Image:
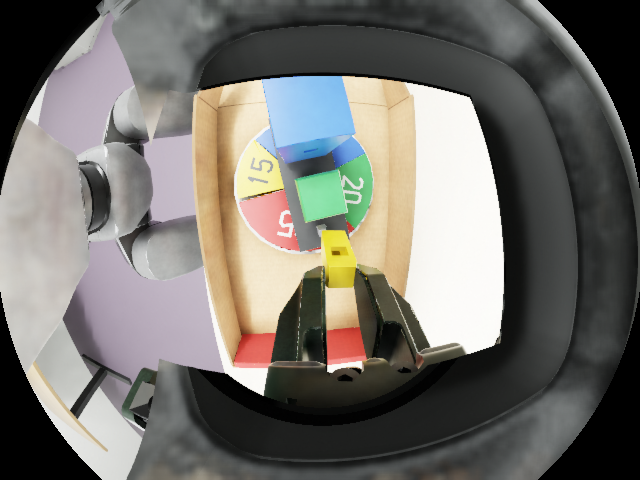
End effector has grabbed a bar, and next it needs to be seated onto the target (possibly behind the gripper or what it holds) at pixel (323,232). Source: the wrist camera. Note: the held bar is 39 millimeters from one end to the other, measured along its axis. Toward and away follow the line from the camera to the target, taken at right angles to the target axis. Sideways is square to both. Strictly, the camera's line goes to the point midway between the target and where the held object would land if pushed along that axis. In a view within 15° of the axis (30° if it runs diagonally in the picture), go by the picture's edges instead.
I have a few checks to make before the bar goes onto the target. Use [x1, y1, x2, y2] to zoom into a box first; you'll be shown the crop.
[290, 200, 390, 300]
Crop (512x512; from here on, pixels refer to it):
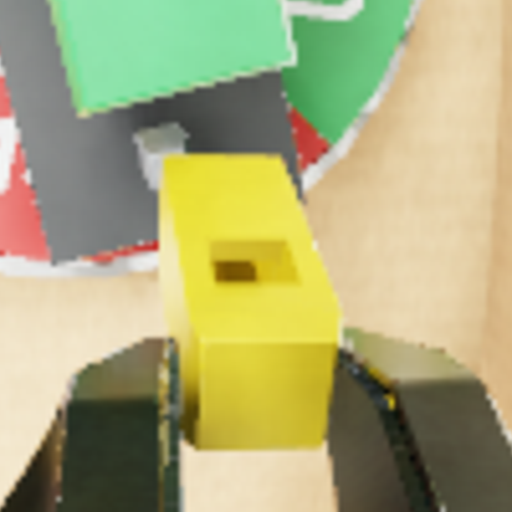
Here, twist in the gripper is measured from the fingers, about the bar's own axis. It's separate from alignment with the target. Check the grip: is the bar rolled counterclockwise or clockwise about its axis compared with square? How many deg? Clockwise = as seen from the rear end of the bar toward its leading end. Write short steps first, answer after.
Across its leading end, its midline runs from (159, 208) to (276, 209)
Square in the fingers, that would run from (159, 213) to (276, 205)
So it's rolled about 5° clockwise
=> clockwise, 5 degrees
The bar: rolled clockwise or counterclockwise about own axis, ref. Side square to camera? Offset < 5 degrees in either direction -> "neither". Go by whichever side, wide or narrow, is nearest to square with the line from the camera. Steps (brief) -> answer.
Across its leading end, its midline runs from (159, 208) to (276, 209)
Square to the camera, that would run from (161, 223) to (275, 194)
So it's rolled about 16° clockwise
=> clockwise
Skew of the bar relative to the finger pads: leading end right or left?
left
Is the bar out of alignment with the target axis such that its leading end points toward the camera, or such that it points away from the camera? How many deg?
toward, 7 degrees
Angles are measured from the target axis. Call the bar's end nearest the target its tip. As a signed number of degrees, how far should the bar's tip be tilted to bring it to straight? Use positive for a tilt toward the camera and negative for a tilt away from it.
-7°
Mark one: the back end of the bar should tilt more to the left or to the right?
right
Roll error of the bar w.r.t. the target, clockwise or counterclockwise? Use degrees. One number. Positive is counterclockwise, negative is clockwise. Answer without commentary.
-14
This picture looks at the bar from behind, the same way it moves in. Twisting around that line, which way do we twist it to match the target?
Counterclockwise.
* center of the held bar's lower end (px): (218, 209)
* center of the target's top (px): (171, 167)
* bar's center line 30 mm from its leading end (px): (252, 345)
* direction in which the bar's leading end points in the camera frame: [-0.06, -0.43, 0.90]
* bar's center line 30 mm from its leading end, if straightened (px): (271, 296)
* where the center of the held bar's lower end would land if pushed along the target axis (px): (191, 164)
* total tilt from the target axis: 10 degrees
